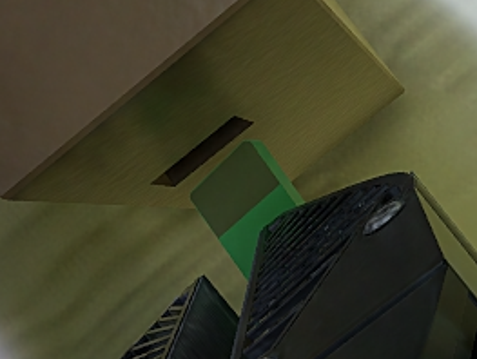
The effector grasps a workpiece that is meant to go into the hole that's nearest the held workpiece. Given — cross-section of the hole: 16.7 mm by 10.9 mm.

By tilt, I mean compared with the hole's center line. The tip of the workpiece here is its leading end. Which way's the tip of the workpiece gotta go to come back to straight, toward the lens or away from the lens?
Away
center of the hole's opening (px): (203, 152)
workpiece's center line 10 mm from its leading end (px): (260, 213)
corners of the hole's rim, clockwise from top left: (149, 184), (234, 115), (254, 122), (174, 186)
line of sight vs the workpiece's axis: 83°
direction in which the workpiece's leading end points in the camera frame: [-0.58, -0.81, 0.06]
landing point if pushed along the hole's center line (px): (211, 145)
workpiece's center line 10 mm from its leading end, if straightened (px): (260, 211)
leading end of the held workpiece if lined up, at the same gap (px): (213, 167)
